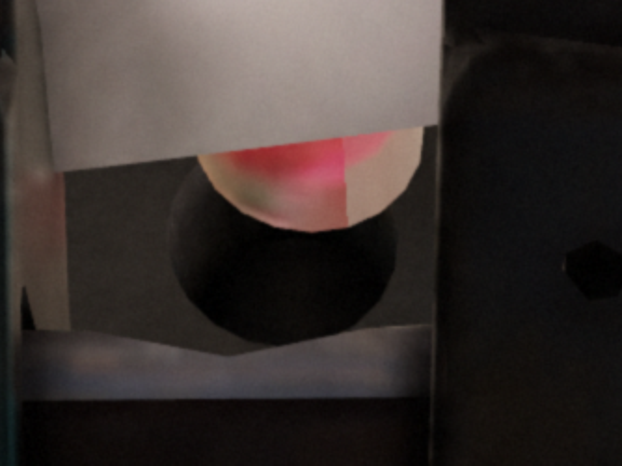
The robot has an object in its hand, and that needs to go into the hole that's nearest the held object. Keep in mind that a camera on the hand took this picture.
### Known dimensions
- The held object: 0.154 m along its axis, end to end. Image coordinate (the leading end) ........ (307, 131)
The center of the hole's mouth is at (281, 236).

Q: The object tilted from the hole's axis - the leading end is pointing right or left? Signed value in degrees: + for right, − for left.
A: -1

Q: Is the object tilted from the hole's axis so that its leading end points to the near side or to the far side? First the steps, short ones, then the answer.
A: Leading end at (307, 131)
10 mm back along its center line: (301, 67)
If it were straight, that would be at (301, 81)
The difference has a component of 14.4 px to the far side
At about 11.45 px/mm, that's 14.4 / 11.45 = 1.3 mm
Its back end leans asin(1.3 / 10) = 7° that way, so its leading end points to the near side
So: near side

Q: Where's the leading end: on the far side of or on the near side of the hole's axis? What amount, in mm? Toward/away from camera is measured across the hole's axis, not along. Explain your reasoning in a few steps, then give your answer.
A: Leading end at (307, 131), hole at (281, 236)
Gap along the axis ≈ 40.8 mm
Pushed straight in, it lands at (331, 304)
Its miss has a component of 74.9 px to the near side
Scale that way ≈ 10.02 px/mm
Offset = 74.9 / 10.02 = 7.5 mm
So: near side, 7.5 mm

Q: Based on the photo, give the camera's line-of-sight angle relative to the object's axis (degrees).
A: 31 deg

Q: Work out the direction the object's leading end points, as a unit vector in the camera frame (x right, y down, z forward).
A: [0.10, 0.67, 0.74]

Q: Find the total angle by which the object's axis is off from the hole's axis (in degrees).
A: 7 deg
